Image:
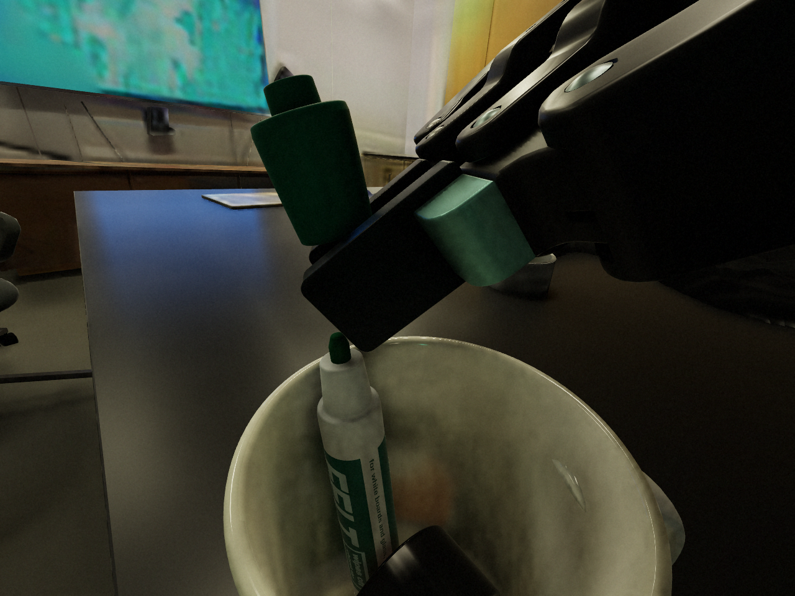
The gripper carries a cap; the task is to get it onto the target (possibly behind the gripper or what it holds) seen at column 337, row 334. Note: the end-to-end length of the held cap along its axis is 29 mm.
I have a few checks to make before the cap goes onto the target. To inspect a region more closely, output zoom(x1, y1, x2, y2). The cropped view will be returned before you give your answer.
zoom(130, 80, 480, 430)
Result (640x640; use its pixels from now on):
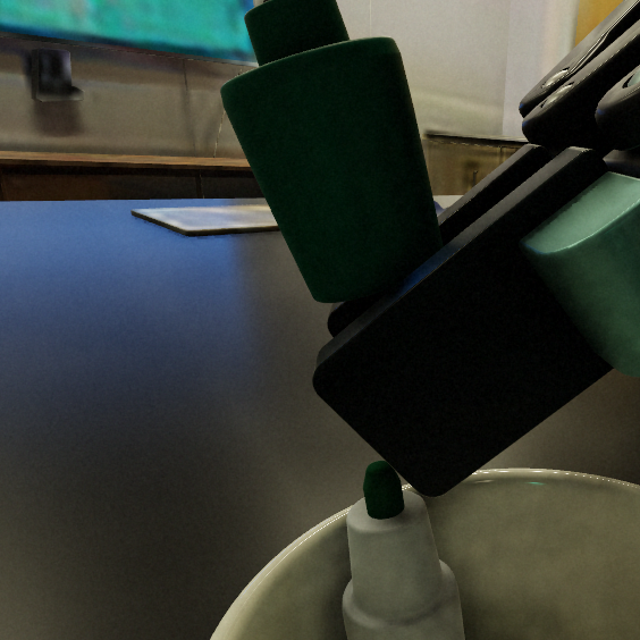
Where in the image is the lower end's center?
(380, 276)
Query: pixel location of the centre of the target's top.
(380, 464)
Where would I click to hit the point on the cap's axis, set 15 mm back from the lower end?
(333, 147)
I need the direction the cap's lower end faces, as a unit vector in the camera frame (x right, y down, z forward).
[0.27, 0.86, 0.44]
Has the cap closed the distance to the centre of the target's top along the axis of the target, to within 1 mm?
no
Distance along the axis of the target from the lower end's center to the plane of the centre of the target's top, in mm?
25 mm
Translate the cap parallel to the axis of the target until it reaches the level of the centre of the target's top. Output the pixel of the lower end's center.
(382, 458)
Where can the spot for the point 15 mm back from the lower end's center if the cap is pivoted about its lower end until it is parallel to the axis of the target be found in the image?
(380, 142)
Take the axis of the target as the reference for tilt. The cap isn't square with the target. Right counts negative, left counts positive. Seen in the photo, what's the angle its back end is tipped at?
19.7°
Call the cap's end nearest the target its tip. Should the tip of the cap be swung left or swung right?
It should be swung left.
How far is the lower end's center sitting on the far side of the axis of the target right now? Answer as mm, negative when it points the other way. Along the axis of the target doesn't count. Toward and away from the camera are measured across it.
+2
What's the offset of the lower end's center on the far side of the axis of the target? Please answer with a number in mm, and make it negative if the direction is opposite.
+2
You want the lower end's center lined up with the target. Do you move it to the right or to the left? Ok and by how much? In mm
0 mm
